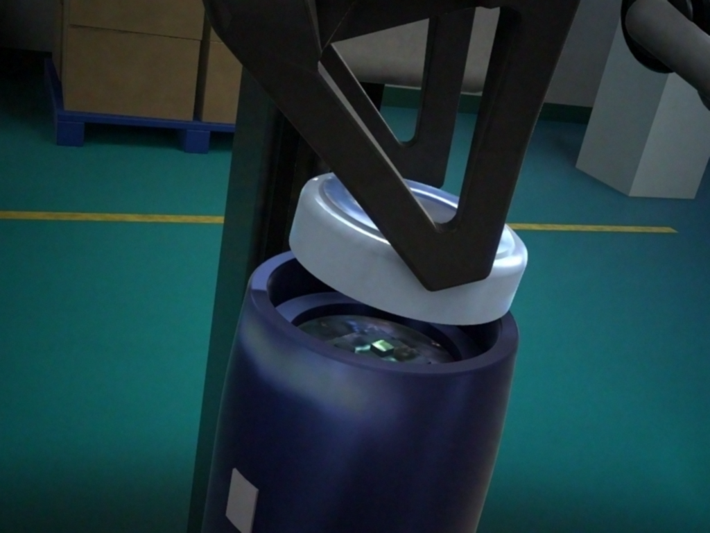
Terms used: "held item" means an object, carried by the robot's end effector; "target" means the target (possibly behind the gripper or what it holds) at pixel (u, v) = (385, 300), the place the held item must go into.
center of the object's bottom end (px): (400, 265)
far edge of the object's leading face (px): (408, 228)
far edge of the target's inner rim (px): (394, 257)
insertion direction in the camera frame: [-0.18, 0.90, 0.39]
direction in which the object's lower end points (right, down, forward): [-0.26, 0.88, 0.38]
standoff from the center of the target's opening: 0.9 cm
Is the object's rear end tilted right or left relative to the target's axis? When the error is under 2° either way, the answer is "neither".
right
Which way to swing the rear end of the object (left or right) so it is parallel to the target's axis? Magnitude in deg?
left, 5°
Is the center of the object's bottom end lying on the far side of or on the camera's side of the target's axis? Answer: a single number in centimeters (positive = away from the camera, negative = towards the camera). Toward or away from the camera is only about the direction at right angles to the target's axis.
0.3
